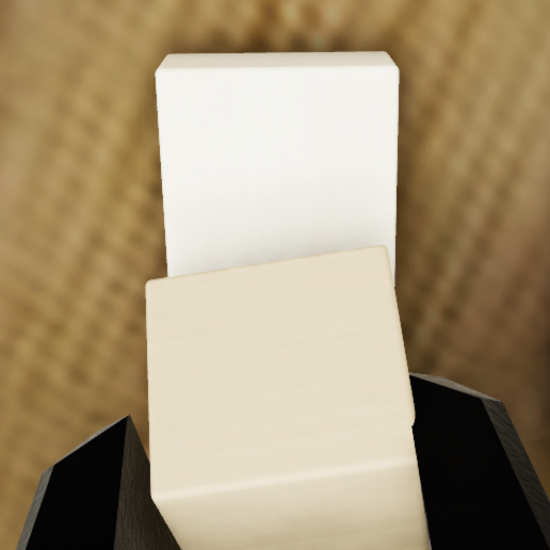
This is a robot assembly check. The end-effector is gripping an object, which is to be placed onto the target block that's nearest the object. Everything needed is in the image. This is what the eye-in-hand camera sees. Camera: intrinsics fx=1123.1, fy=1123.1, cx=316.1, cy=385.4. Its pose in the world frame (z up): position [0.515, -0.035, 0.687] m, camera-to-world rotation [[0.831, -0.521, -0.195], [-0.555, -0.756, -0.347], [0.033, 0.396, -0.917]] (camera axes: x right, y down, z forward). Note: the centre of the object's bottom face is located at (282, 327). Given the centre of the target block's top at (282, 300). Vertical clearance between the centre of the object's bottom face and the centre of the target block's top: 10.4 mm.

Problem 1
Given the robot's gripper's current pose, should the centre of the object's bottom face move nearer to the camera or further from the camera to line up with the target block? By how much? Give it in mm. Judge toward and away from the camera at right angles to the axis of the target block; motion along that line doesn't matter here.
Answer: 0.0 mm
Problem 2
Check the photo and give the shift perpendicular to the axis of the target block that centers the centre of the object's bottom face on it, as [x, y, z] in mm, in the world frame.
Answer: [0.0, 0.0, 0.0]
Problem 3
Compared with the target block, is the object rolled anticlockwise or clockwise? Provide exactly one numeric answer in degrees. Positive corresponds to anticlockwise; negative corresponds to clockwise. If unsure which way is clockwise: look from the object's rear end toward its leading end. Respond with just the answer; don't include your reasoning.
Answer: +9
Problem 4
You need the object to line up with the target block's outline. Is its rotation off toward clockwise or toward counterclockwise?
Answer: It's off toward counterclockwise.
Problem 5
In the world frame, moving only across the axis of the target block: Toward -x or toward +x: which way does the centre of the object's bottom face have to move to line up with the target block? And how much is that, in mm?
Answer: 0.0 mm
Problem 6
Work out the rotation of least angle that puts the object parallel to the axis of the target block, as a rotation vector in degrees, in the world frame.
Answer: [-32, 16, 0]
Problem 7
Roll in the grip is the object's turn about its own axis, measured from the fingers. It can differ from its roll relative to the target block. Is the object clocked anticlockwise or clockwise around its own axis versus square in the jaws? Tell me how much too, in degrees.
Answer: 1° clockwise
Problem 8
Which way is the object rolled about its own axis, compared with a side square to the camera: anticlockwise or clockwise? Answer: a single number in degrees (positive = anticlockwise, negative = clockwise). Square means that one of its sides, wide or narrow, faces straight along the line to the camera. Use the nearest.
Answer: +5
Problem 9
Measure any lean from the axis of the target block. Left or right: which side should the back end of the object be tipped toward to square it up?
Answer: Left
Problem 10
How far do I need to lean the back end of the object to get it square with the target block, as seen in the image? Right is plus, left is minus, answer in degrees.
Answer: -4°
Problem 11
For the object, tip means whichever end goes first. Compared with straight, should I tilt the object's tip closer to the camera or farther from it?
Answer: Farther from the camera.
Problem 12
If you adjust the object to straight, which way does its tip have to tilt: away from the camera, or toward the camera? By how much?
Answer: Away from the camera, 35 degrees
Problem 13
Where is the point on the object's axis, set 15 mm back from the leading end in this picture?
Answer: (292, 432)
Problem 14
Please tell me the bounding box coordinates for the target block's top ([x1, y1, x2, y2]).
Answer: [153, 64, 400, 501]
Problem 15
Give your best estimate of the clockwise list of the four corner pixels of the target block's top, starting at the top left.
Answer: (153, 67), (400, 64), (391, 496), (180, 501)
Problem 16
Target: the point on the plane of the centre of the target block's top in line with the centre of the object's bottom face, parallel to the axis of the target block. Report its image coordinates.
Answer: (281, 299)
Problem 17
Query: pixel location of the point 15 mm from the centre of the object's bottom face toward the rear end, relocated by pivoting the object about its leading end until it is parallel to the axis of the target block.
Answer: (282, 373)
